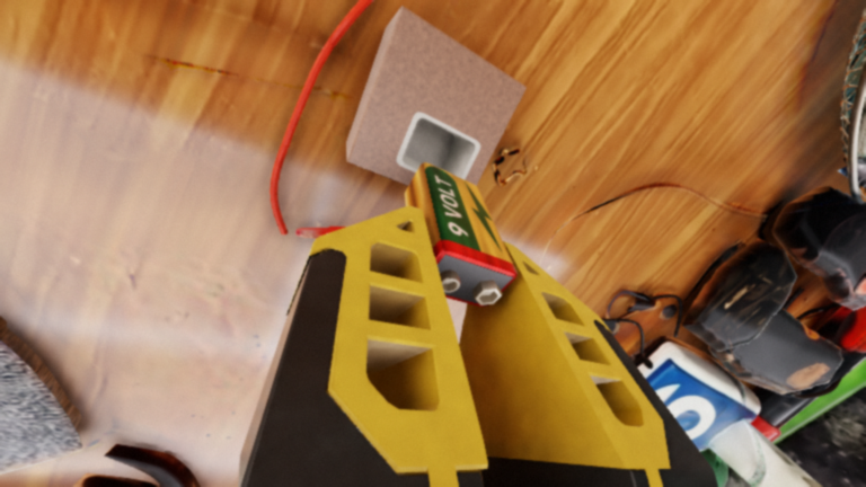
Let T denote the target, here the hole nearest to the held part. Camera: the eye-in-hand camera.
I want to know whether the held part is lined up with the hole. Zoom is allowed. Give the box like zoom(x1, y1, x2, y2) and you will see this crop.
zoom(230, 10, 550, 330)
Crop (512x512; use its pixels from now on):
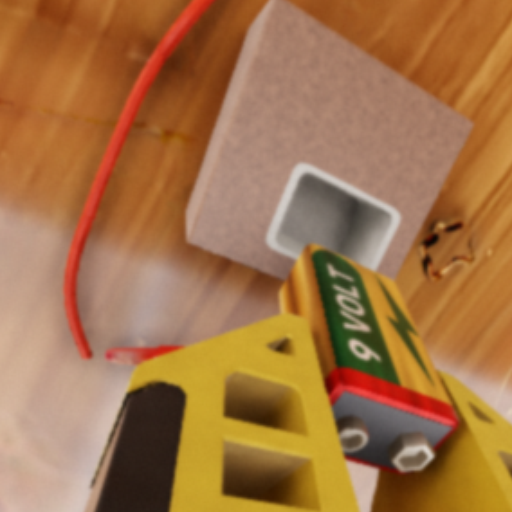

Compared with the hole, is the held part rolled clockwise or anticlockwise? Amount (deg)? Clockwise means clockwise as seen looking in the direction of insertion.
Clockwise, 1.3°

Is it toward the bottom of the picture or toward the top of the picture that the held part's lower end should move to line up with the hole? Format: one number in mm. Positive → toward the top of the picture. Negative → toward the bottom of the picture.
8.7

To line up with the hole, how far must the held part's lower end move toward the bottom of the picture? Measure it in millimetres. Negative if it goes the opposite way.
-8.7

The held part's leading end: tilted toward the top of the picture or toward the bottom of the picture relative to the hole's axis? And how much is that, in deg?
Up, 13.4°

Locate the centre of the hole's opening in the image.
[335, 228]

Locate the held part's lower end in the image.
[337, 289]

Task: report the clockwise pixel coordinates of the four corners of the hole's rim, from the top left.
[303, 168], [395, 215], [362, 281], [272, 243]

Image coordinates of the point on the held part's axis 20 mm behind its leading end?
[352, 341]

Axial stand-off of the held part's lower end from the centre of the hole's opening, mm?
24.4 mm

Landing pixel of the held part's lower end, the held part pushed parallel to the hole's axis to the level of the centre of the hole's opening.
[313, 262]
